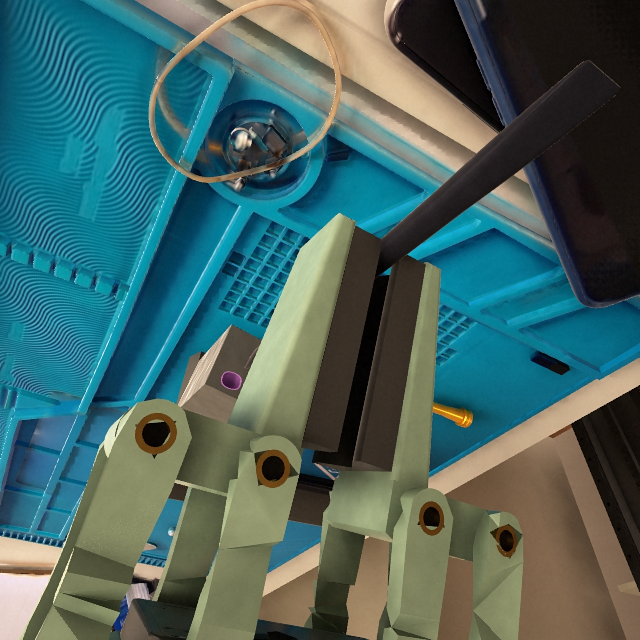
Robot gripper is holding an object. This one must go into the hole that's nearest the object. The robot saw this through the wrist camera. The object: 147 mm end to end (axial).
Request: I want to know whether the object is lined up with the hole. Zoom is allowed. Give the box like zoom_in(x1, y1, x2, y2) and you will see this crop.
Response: zoom_in(160, 350, 260, 450)
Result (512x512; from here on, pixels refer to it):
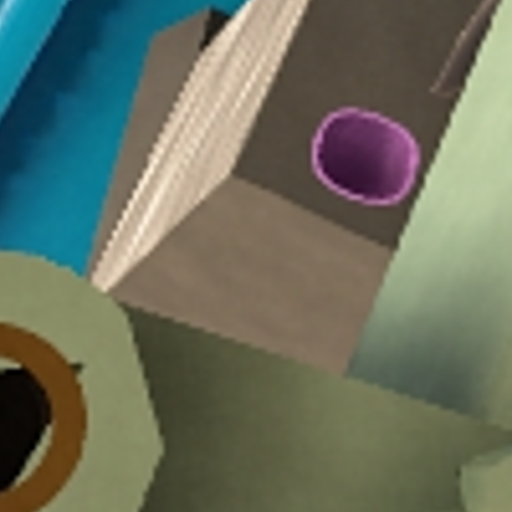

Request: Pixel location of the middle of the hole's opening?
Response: (365, 156)

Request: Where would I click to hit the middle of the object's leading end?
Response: (436, 94)

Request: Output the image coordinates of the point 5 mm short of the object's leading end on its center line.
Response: (459, 75)

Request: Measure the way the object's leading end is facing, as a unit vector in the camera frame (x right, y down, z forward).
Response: [-0.48, 0.37, 0.79]

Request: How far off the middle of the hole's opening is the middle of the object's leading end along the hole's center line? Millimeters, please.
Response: 31 mm

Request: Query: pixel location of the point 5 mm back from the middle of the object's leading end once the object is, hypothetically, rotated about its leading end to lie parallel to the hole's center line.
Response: (460, 73)

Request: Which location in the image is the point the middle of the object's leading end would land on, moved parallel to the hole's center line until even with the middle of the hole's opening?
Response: (305, 205)

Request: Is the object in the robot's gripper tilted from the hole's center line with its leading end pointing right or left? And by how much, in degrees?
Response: 0°

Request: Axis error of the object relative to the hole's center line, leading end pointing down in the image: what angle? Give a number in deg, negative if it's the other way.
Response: -1

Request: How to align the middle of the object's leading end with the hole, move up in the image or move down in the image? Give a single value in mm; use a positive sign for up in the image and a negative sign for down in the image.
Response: 5

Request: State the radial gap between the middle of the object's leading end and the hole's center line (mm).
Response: 7 mm
